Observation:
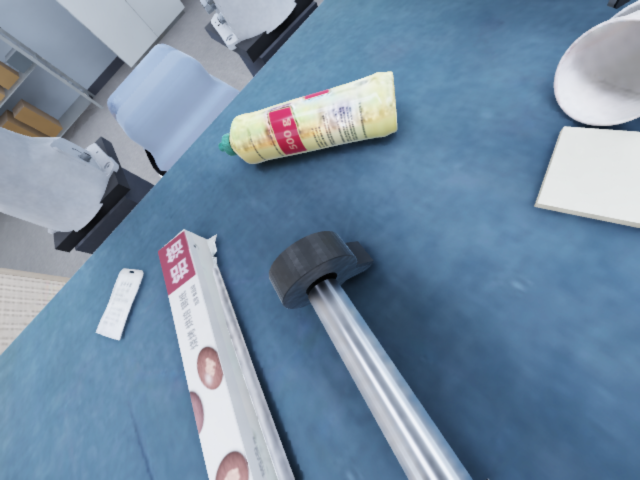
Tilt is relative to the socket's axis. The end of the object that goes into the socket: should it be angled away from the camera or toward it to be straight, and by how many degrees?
Toward the camera, 8°

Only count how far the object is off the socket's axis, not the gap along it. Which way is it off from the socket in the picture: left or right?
Left

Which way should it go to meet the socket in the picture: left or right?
Right
